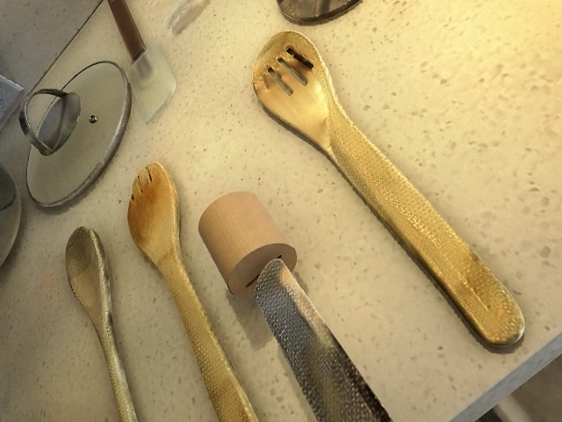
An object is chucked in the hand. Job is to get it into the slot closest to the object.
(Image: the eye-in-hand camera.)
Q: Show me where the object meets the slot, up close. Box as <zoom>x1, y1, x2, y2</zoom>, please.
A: <zoom>150, 190, 360, 400</zoom>
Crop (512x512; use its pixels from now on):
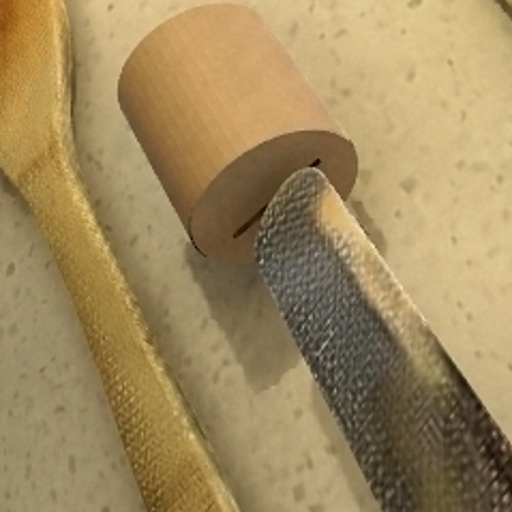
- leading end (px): (274, 197)
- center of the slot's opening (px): (276, 198)
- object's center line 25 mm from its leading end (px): (312, 257)
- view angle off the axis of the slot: 55.0°
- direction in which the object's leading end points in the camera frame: [-0.34, -0.39, 0.85]
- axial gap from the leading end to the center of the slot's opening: 3 mm
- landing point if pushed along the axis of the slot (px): (268, 187)
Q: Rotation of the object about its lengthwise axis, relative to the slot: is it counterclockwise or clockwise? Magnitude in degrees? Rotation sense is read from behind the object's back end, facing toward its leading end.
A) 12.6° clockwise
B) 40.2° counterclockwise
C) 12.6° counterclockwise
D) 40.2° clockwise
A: C
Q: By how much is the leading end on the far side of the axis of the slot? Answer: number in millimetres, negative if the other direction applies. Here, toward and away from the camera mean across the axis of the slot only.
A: -6
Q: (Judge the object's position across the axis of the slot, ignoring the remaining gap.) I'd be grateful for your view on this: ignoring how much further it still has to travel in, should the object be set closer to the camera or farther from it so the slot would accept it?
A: farther
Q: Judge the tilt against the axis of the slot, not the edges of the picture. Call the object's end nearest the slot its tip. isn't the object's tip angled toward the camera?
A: no
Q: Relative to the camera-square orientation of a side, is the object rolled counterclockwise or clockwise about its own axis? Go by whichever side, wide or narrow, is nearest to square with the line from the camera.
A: counterclockwise
